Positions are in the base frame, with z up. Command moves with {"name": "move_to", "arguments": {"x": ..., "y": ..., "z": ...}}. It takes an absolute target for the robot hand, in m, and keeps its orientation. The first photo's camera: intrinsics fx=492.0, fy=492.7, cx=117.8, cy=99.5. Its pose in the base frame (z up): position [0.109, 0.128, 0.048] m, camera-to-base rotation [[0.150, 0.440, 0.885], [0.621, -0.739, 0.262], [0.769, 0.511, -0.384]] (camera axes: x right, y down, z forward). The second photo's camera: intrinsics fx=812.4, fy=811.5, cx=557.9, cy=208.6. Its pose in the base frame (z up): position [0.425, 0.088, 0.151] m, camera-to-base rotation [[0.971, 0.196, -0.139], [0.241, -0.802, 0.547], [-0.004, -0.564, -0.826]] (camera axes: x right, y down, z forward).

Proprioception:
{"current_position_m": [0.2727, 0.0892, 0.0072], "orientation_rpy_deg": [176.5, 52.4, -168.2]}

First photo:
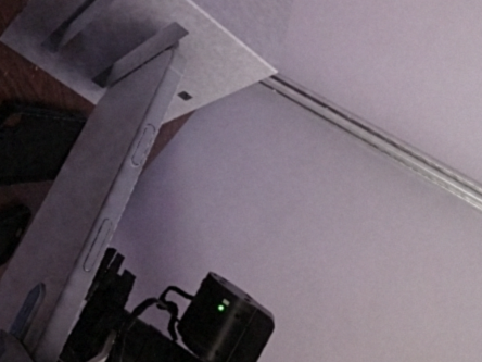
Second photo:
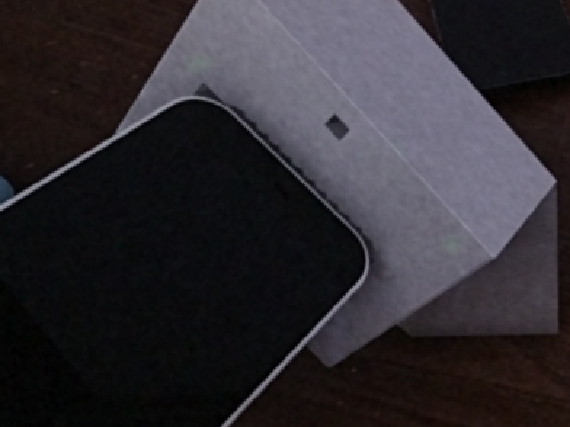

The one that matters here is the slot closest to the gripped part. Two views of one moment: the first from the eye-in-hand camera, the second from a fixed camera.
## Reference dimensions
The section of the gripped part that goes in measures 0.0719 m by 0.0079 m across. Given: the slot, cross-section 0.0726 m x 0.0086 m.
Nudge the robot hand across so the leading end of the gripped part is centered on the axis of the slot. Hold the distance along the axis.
{"name": "move_to", "arguments": {"x": 0.2671, "y": 0.0884, "z": 0.0023}}

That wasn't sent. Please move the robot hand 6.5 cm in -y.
{"name": "move_to", "arguments": {"x": 0.2727, "y": 0.0242, "z": 0.0072}}
